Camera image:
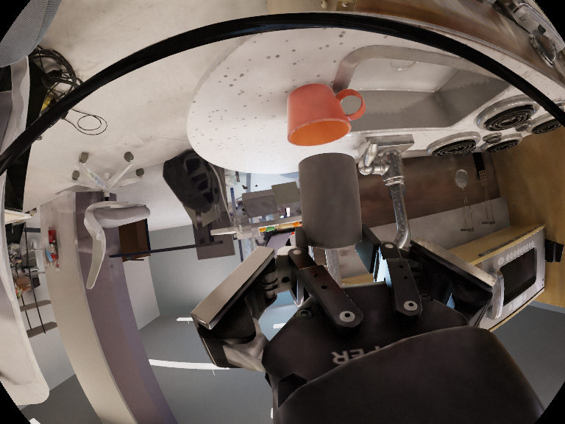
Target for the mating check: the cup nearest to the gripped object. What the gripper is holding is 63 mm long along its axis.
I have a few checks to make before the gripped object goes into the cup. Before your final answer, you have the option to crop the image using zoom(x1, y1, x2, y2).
zoom(200, 20, 430, 250)
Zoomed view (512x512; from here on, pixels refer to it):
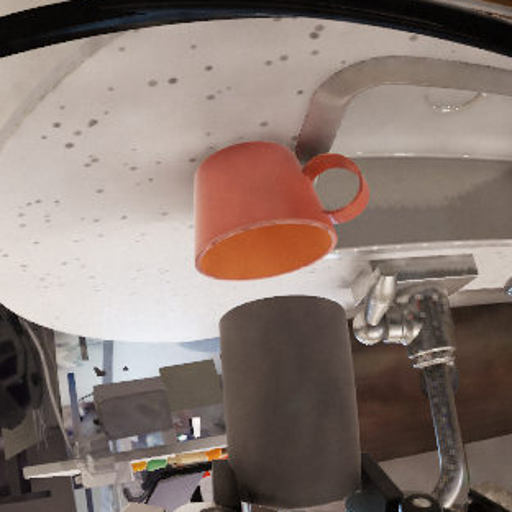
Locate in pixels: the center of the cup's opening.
[266, 254]
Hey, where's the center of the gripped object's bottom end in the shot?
[282, 318]
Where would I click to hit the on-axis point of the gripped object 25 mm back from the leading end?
[289, 390]
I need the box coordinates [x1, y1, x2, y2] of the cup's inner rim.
[200, 224, 332, 280]
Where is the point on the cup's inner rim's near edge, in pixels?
[260, 227]
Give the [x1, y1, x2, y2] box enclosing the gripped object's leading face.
[218, 293, 345, 338]
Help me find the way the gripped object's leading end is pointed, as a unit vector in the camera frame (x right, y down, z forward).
[-0.05, -0.99, 0.14]
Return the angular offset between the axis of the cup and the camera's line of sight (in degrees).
68°
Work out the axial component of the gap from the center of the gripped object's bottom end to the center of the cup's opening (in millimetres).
33.7 mm
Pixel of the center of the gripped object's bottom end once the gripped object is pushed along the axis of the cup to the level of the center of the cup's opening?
[262, 229]
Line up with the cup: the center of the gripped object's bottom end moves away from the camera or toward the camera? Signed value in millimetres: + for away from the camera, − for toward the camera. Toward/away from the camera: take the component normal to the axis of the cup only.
24.6
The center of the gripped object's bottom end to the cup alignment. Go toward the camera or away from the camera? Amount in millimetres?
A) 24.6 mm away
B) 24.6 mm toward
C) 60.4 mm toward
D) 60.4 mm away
A
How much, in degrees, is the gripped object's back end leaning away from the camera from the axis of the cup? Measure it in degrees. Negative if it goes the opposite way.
-5
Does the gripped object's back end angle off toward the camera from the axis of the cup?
yes
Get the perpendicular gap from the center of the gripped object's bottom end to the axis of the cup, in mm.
24.6 mm
